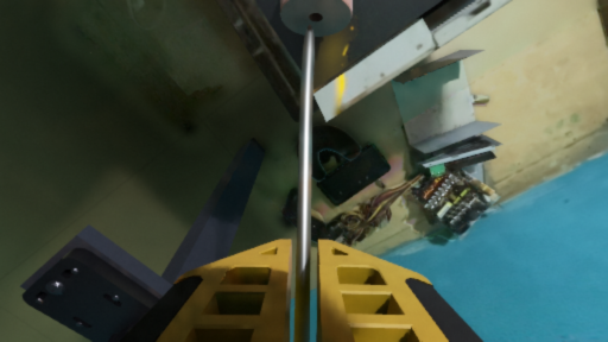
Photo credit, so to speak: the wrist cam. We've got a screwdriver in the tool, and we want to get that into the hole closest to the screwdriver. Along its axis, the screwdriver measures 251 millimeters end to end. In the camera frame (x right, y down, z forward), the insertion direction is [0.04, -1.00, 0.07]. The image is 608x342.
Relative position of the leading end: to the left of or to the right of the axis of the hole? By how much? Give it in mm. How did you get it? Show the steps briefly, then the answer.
Leading end at (309, 25), hole at (315, 17)
Gap along the axis ≈ 2.8 mm
Pushed straight in, it lands at (310, 19)
Its miss has a component of 5.7 px to the left
Scale that way ≈ 2.37 px/mm
Offset = 5.7 / 2.37 = 2.4 mm
Answer: left, 2.4 mm
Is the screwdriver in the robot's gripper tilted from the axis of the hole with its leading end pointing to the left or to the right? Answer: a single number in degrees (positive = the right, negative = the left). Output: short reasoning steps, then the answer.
Leading end at (309, 25)
50 mm back along its center line: (307, 134)
If it were straight, that would be at (305, 142)
The difference has a component of 2.0 px to the right
At about 2.55 px/mm, that's 2.0 / 2.55 = 0.8 mm
Its back end leans asin(0.8 / 50) = 1° that way, so its leading end points to the left
Answer: -1
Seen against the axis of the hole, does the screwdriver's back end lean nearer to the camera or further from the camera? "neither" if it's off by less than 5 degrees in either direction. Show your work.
If it were straight, the screwdriver would be seen about 59° from end-on
It's seen about 46° from end-on
Its back end leans 59 - 46 = 13° nearer to the camera, so its leading end points further from the camera
Answer: nearer
